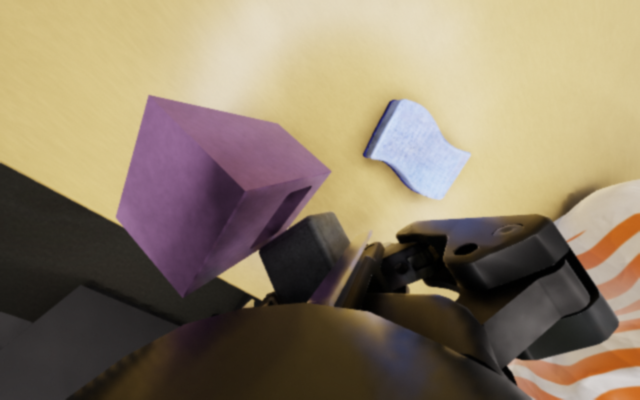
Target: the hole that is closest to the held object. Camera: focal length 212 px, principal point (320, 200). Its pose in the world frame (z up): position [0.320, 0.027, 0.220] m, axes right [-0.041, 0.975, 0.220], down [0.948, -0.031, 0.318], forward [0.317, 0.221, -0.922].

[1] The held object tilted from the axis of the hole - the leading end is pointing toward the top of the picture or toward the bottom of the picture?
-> up
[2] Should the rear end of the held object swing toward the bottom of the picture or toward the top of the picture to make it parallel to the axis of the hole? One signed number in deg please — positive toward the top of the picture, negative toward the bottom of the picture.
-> 19
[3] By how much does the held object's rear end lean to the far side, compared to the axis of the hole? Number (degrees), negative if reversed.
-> 0
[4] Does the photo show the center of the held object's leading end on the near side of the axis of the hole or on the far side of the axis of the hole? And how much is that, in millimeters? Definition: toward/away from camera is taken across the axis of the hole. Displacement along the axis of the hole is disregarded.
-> Can't tell exactly from this view: somewhere between 2 mm to the near side and 10 mm to the far side. A closer look or another angle would help.
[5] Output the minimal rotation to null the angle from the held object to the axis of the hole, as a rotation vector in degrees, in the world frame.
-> [-10, -4, 16]
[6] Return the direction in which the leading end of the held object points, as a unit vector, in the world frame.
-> [-0.73, -0.37, -0.57]
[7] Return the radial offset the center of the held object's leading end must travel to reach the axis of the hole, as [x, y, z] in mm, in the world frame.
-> [0.5, -0.3, -0.2]
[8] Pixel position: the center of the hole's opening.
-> (281, 216)
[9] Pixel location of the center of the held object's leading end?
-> (295, 228)
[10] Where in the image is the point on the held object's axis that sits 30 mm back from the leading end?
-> (315, 271)
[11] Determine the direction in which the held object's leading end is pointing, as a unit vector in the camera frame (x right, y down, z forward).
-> [-0.46, -0.86, 0.21]
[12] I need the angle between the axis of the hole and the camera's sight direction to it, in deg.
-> 77°
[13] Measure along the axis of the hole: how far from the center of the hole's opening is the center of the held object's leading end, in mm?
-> 12 mm
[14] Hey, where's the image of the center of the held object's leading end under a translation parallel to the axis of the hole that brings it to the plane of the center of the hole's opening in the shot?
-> (282, 216)
